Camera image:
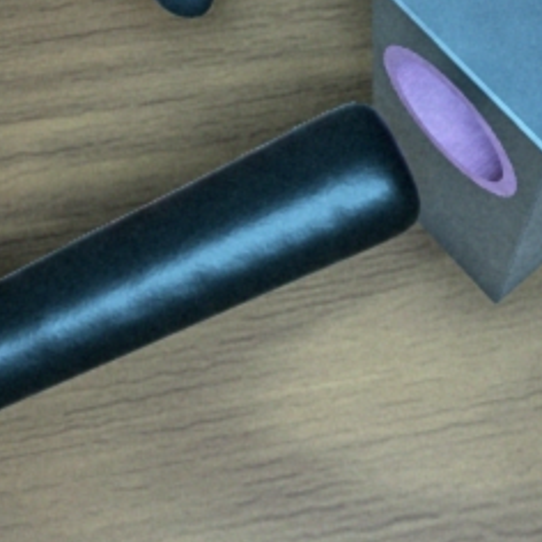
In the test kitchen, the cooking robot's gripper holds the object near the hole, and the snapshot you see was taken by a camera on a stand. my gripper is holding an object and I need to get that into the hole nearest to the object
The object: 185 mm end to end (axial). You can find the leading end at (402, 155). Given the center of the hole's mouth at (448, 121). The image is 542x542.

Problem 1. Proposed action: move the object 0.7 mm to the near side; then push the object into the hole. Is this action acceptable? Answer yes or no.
No. Swing the object's tail end 14.0° toward the bottom of the picture and 12.2° to the near side, pivoting on its leading end. Then make that move, and push it straight in.
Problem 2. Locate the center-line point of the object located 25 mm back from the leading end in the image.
(232, 234)
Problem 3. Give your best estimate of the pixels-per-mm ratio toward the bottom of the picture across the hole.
7.4
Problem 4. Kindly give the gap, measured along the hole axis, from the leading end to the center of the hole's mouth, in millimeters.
7.7
